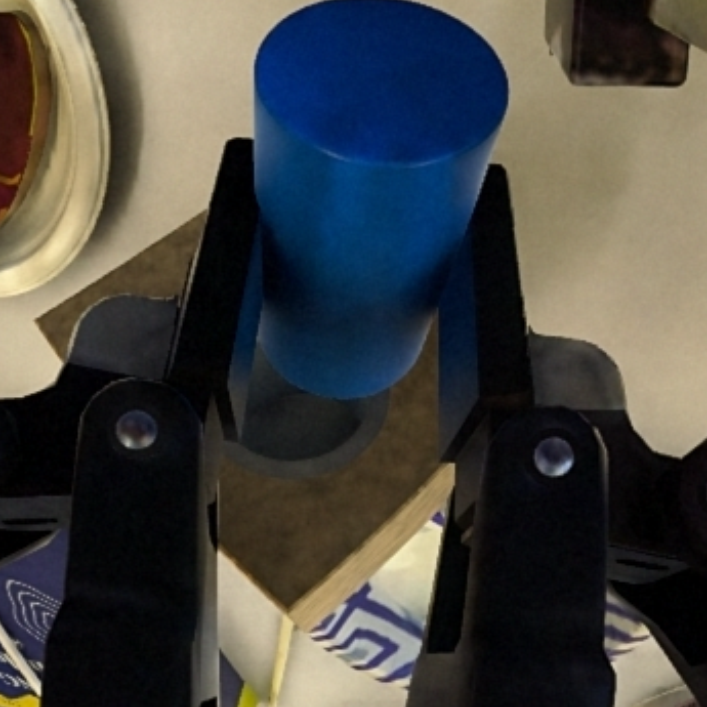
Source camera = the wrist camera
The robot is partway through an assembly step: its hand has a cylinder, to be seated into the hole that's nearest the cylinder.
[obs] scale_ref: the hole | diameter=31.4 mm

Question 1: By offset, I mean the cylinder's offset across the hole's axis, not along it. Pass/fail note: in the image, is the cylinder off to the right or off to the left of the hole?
Off to the right
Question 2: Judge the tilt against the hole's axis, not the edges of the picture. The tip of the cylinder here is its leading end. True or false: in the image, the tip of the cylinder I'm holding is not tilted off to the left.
False
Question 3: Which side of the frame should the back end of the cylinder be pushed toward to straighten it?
Left
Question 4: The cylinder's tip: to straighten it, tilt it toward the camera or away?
Toward, by 3°.
